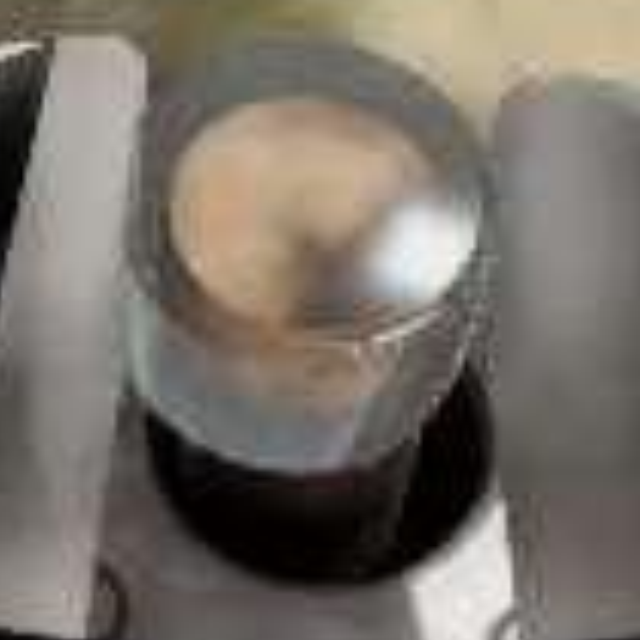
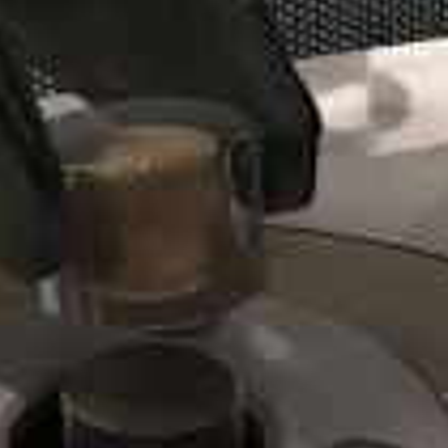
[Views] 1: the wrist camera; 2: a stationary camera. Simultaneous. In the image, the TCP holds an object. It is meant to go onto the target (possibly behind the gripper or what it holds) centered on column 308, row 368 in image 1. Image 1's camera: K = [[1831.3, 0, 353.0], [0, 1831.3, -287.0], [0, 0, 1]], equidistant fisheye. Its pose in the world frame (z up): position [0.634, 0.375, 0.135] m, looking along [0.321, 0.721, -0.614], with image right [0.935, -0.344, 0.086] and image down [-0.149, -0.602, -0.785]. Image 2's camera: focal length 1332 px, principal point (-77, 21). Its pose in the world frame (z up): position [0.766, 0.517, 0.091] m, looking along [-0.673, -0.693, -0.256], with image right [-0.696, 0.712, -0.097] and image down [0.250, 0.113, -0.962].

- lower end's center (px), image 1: (291, 313)
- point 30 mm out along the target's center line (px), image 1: (341, 119)
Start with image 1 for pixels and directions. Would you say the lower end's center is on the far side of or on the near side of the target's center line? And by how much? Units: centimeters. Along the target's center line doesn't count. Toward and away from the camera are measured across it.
near side, 0.2 cm
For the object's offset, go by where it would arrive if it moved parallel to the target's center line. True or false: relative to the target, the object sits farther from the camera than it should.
False
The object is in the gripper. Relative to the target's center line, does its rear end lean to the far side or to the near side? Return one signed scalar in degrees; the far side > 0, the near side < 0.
-5
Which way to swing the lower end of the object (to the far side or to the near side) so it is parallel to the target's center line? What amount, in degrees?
near side, 5°
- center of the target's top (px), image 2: (149, 383)
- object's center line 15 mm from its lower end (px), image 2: (132, 145)
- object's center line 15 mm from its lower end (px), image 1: (306, 203)
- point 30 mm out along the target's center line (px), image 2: (133, 115)
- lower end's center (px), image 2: (148, 282)
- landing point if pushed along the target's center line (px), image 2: (154, 370)
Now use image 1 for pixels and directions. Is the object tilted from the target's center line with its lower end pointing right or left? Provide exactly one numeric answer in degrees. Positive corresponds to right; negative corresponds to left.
-1
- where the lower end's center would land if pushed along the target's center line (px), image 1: (282, 388)
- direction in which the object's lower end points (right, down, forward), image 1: [-0.09, 0.73, 0.68]
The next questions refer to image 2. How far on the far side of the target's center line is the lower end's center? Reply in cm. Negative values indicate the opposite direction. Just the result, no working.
0.3
